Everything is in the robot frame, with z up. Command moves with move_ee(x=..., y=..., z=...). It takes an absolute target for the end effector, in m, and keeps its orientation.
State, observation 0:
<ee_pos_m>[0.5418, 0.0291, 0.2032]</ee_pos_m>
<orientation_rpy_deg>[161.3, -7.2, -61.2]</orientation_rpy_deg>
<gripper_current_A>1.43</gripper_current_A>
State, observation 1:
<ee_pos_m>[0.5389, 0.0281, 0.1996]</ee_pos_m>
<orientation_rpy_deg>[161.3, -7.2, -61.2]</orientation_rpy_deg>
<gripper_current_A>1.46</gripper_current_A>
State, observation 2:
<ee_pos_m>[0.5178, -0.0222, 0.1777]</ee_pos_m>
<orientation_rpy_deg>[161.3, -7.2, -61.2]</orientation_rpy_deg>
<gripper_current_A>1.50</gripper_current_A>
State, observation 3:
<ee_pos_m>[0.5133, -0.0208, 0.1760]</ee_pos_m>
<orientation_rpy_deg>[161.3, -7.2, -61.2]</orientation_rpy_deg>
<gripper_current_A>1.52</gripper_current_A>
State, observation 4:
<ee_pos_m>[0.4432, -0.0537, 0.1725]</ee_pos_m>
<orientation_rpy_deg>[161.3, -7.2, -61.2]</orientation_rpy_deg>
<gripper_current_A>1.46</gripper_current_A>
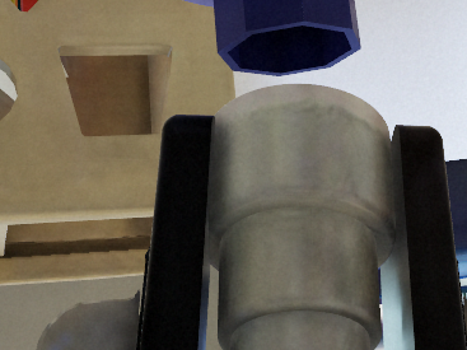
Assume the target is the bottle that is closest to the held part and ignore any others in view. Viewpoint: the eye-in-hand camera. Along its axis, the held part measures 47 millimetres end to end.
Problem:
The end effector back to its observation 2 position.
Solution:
move_ee(x=0.5178, y=-0.0222, z=0.1777)

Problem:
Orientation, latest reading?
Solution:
[161.3, -7.2, -61.2]

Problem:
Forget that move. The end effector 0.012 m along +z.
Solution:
move_ee(x=0.4432, y=-0.0537, z=0.1845)
